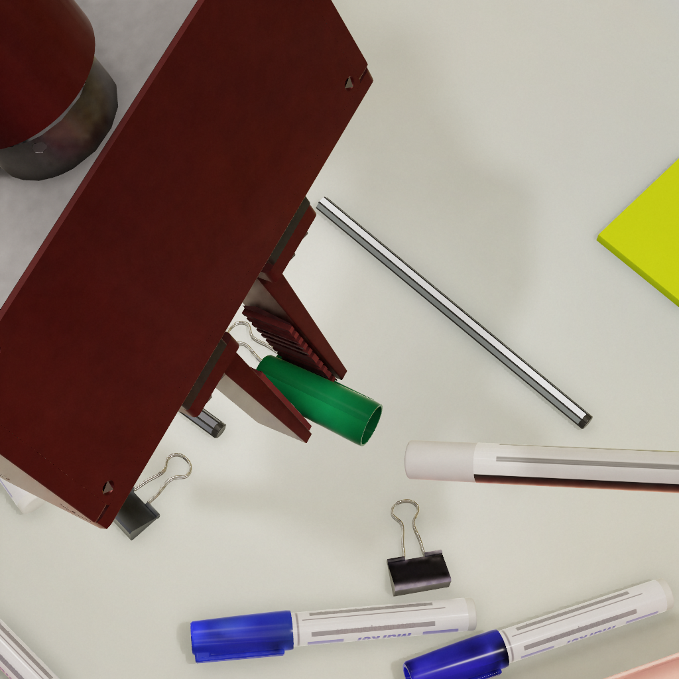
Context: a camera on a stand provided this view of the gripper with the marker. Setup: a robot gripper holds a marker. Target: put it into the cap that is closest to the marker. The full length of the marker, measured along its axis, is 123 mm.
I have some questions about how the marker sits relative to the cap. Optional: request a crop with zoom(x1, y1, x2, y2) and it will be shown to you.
zoom(310, 310, 580, 580)
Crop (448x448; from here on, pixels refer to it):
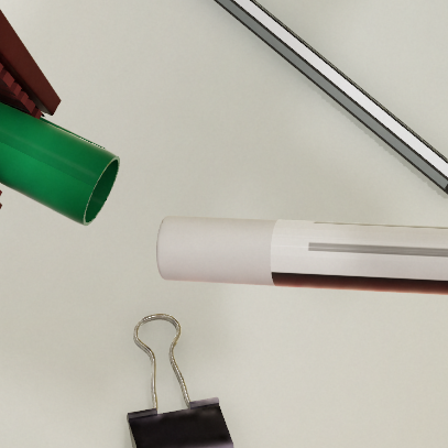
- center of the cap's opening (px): [101, 191]
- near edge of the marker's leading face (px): [155, 244]
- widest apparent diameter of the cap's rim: 70 px
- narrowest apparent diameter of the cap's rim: 15 px
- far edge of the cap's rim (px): [108, 194]
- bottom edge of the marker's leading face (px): [161, 280]
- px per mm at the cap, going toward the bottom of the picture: 4.9
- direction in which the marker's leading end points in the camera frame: [-0.95, -0.02, 0.31]
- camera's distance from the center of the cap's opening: 53.0 cm
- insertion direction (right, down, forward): [-0.87, -0.41, 0.26]
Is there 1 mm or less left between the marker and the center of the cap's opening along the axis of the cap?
no
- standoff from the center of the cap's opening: 1.58 cm
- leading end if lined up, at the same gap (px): [169, 224]
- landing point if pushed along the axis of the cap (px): [96, 214]
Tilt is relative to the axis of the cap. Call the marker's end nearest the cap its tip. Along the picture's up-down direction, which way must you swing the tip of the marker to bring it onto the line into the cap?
Upward
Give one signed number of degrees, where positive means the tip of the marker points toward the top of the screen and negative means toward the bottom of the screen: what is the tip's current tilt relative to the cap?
-23
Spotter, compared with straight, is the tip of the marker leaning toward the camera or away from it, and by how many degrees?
Away from the camera, 6°
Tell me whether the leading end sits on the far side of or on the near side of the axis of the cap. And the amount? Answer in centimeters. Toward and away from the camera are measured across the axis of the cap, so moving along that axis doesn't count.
0.51 cm to the far side
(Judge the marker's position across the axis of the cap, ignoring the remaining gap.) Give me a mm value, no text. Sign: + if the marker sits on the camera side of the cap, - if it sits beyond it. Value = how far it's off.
-5.1
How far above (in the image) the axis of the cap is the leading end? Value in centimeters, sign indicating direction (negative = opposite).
-0.48
